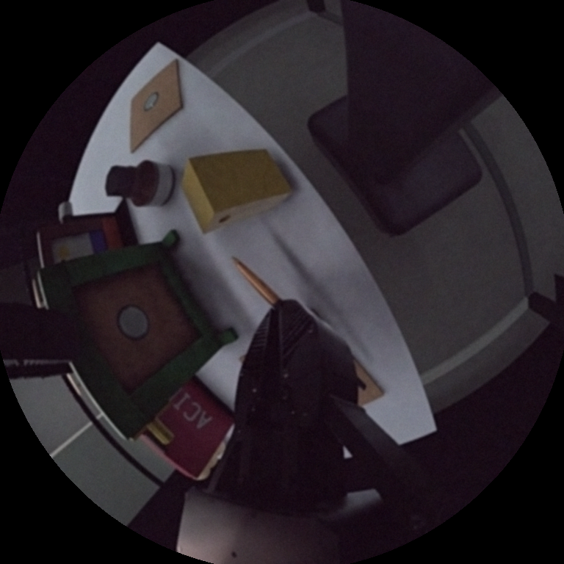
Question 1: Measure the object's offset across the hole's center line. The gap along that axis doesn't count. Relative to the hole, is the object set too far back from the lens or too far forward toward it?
Too far back from the lens, 7.3 mm.
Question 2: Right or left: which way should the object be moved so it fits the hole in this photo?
right
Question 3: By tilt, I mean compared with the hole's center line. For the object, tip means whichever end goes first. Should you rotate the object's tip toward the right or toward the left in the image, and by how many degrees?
Toward the right, 16°
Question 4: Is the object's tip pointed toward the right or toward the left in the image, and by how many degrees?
Toward the left, 16°
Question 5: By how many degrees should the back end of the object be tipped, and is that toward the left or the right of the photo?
16°, toward the left.
